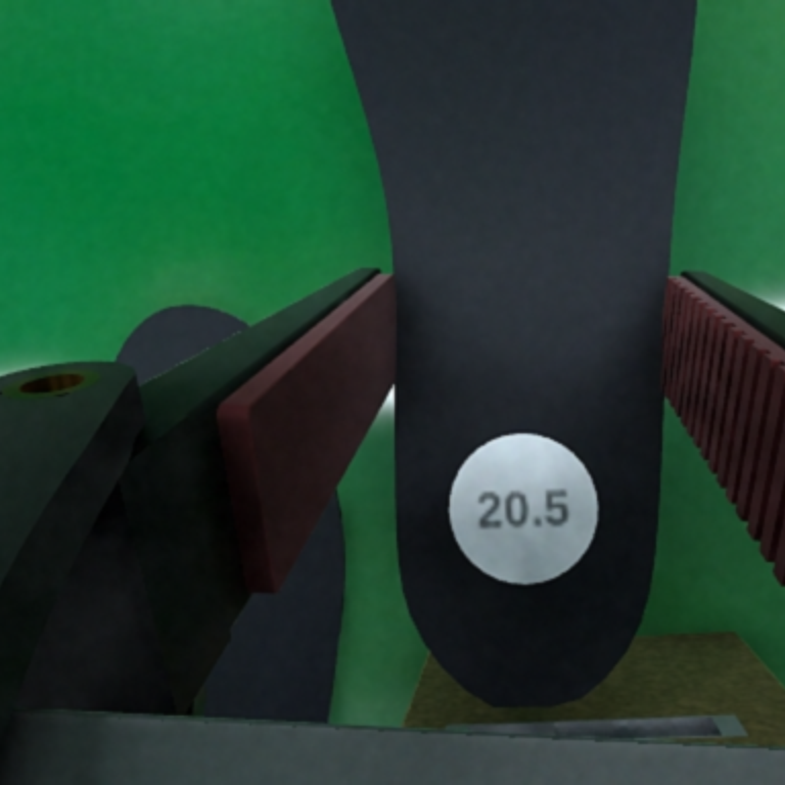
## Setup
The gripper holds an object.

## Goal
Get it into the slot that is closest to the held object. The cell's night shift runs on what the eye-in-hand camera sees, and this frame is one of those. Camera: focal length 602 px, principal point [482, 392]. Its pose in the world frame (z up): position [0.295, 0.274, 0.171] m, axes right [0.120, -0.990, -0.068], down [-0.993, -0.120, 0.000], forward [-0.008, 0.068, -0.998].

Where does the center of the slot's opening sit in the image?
[590, 730]
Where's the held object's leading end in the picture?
[533, 701]
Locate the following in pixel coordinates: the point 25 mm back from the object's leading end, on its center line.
[524, 580]
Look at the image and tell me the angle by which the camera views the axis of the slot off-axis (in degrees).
61
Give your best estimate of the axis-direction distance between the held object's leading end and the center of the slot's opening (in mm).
9.0
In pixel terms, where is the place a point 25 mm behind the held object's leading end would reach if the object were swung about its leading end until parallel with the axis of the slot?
[524, 579]
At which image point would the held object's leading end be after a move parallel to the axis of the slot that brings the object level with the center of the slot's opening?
[536, 746]
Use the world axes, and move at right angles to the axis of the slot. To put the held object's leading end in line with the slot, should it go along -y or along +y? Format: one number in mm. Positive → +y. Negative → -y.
-11.3
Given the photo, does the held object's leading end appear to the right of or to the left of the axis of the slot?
left
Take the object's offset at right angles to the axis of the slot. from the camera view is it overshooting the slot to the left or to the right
to the left
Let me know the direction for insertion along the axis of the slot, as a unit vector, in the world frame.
[-0.98, -0.19, 0.00]
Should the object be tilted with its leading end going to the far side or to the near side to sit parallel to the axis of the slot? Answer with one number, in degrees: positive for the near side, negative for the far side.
1
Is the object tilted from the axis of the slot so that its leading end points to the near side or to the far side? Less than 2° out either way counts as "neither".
neither
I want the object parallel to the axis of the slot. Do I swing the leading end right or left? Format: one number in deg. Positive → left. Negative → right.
0
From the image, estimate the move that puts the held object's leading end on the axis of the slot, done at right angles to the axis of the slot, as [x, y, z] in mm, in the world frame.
[2.2, -11.3, -5.0]
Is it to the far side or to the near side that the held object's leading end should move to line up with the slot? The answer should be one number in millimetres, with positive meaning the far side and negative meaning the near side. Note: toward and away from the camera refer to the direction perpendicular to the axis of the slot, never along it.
5.3
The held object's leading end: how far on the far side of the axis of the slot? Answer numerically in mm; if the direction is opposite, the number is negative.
-5.3
